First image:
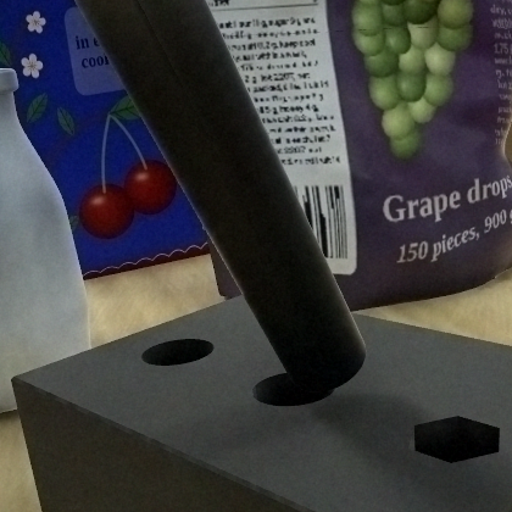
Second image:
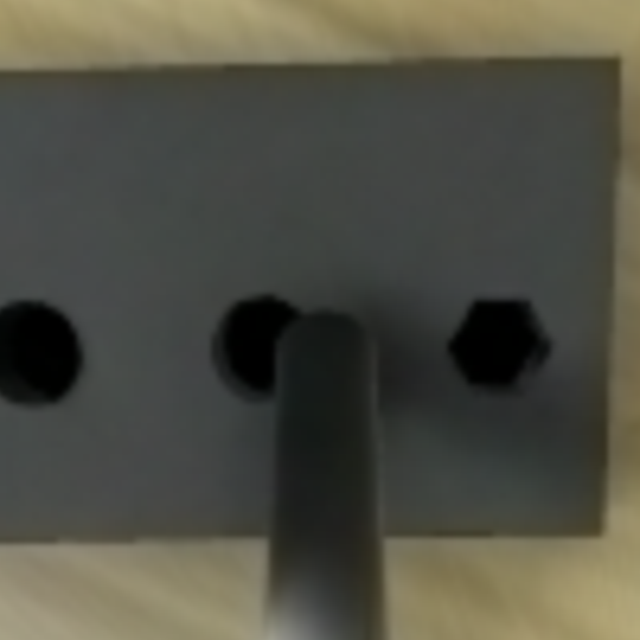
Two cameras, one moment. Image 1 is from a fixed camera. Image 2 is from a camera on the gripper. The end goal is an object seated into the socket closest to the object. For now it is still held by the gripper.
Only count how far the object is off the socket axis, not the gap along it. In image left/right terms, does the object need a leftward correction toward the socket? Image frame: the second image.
Yes
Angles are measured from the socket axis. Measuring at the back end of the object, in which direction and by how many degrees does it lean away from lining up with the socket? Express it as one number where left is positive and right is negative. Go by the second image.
-1.9°
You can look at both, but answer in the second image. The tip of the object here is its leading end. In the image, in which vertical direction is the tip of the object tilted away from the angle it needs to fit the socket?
Up
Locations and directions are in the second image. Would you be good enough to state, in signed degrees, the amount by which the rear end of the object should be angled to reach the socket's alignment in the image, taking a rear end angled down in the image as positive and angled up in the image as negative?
-26.6°
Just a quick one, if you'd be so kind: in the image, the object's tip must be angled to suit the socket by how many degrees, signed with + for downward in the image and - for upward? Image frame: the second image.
+26.6°
